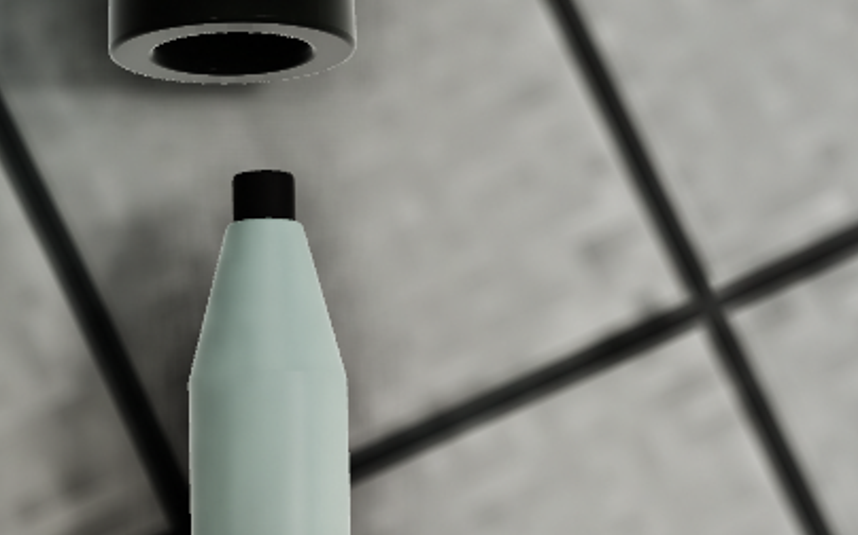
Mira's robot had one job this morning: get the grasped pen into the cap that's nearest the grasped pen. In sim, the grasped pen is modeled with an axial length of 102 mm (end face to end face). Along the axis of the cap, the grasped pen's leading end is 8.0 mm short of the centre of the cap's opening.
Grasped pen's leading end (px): (263, 176)
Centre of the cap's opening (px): (232, 54)
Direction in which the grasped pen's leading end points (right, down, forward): [-0.02, -0.99, 0.11]
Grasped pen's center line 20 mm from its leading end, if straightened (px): (270, 488)
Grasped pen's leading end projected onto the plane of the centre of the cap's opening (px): (260, 54)
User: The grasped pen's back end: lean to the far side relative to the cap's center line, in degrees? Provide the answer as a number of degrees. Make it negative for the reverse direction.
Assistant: 0
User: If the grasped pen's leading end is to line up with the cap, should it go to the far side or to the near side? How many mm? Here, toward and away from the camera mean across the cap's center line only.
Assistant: 0 mm
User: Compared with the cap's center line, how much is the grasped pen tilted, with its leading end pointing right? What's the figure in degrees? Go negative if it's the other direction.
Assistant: 0
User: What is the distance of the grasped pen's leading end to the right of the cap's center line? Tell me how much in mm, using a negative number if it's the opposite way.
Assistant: 2
